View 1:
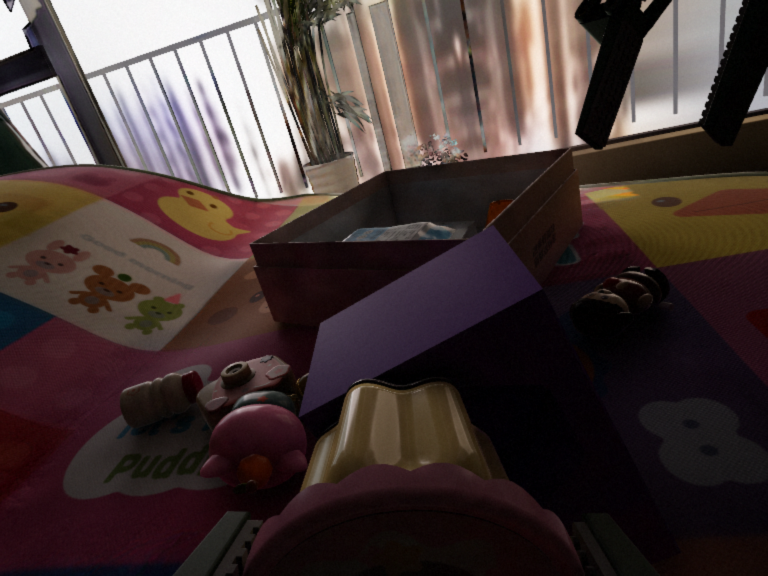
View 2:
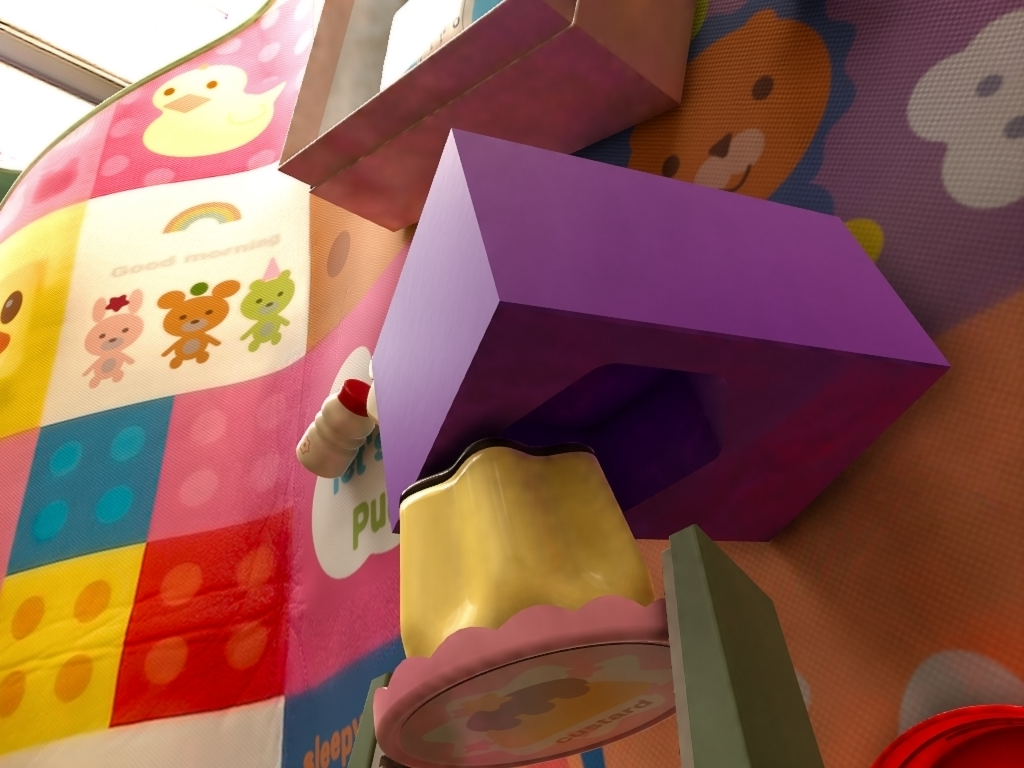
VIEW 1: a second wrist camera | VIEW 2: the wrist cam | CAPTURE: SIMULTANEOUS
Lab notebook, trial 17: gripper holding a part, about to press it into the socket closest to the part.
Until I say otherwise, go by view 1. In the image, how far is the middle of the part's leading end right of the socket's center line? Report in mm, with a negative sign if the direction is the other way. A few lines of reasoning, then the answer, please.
Leading end at (402, 438), socket at (485, 459)
Gap along the axis ≈ 2.4 mm
Pushed straight in, it lands at (402, 431)
Its miss has a component of 76.9 px left
Scale that way ≈ 3.97 px/mm
Offset = 76.9 / 3.97 = 19.4 mm
Answer: -19.4
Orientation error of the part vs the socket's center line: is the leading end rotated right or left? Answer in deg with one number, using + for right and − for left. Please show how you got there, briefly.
Leading end at (402, 438)
30 mm back along its center line: (409, 551)
If it were straight, that would be at (410, 549)
The difference has a component of 1.9 px left
At about 5.33 px/mm, that's 1.9 / 5.33 = 0.4 mm
Its rear end leans asin(0.4 / 30) = 1° that way, so its leading end points right
Answer: +1
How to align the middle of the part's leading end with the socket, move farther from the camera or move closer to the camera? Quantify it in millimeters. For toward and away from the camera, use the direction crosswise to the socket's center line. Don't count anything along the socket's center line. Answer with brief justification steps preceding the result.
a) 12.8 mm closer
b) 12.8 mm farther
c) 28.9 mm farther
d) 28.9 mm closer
View 1: leading end at (402, 438), socket at (485, 459)
View 2: leading end at (502, 493), socket at (613, 447)
Let g be the gap along the axis, d the offset away from view 1's camera, and s the offset to the right in view 1
s ≈ -19.4 mm
In view 1 it looks -8.9 mm out along the axis: 0.7 g + 0.71 d + 0.07 s = -8.9
In view 2 it looks -23.3 mm across the axis (right is positive): 0.53 d + 0.85 s = -23.3
Solving: g = 2.3 mm, d = -12.8 mm
Answer: b
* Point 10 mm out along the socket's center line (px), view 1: (494, 490)
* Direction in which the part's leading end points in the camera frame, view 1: [0.00, -0.42, 0.91]
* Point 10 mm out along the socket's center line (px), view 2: (628, 489)
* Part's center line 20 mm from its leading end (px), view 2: (524, 586)
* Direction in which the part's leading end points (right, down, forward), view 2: [-0.20, -0.75, 0.63]
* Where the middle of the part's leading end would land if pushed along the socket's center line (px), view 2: (500, 483)
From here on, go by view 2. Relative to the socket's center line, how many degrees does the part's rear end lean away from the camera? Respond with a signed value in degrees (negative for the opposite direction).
+1
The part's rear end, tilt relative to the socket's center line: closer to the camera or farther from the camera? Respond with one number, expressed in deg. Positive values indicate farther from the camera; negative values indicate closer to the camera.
+1
